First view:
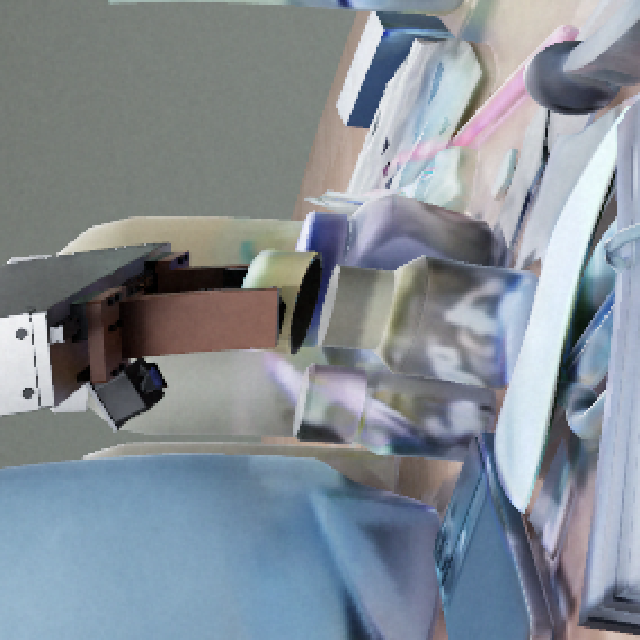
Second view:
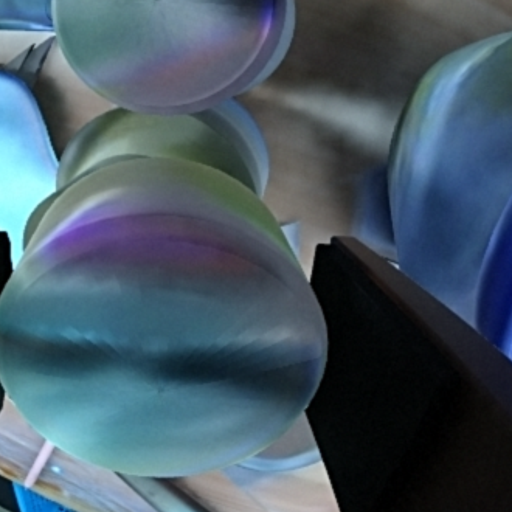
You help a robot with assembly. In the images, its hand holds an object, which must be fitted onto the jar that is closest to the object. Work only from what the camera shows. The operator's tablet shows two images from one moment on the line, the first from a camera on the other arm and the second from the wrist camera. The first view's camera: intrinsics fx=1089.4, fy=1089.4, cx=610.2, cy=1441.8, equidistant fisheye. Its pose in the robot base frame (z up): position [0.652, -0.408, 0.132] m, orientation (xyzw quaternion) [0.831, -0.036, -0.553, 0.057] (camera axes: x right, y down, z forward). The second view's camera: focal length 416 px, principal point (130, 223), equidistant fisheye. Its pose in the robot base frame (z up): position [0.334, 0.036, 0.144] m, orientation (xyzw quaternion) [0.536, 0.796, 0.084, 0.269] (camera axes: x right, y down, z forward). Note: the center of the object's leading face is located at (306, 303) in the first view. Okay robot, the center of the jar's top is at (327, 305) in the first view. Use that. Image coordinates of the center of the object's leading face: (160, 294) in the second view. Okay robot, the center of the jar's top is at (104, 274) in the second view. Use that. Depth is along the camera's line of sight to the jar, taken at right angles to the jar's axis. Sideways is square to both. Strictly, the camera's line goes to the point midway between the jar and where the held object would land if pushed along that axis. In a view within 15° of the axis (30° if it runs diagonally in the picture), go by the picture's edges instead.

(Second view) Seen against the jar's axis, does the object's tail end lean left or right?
Right
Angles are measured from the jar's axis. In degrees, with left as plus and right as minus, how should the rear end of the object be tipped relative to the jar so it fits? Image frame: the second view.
+12.8°
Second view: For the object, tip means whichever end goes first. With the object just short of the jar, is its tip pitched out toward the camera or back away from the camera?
Back away from the camera
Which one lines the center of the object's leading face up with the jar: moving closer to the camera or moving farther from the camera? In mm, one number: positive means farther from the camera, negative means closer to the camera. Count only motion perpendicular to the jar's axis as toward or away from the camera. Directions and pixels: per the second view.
+9
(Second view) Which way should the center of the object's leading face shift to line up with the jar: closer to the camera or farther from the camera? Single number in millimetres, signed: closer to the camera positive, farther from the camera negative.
-9
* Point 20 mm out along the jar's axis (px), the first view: (276, 301)
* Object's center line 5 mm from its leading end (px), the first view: (294, 302)
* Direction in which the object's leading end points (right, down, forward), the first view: [0.96, 0.11, 0.27]
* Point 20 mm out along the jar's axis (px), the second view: (57, 336)
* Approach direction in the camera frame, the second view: [0.34, -0.42, 0.84]
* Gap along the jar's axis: 7 mm
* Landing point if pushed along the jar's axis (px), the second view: (171, 272)
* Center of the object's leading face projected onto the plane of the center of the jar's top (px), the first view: (324, 304)
